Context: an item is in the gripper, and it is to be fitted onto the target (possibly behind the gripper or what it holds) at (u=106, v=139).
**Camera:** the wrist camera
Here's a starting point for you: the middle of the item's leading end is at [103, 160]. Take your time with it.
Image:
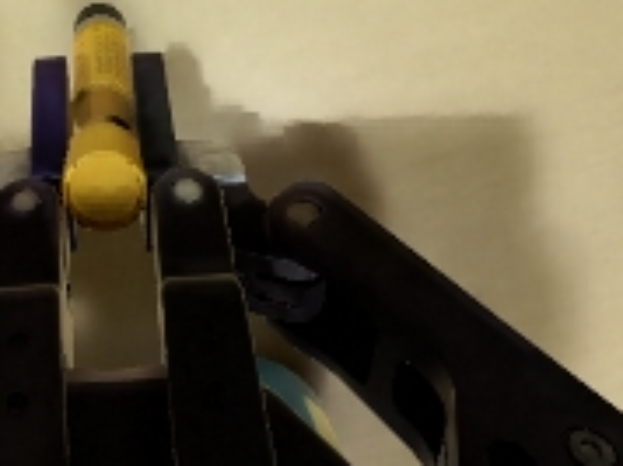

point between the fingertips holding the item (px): [100, 89]
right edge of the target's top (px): [134, 138]
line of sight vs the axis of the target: 29°
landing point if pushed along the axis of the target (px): [101, 126]
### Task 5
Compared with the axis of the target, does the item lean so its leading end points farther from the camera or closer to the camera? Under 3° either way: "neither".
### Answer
farther
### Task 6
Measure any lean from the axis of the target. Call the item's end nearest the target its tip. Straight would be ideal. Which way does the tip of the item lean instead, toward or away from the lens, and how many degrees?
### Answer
Away from the lens, 9°
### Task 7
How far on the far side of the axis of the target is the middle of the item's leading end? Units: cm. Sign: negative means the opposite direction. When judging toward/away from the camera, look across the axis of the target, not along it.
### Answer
-0.3
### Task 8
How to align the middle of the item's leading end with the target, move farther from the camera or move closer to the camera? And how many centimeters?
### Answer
farther, 0.3 cm
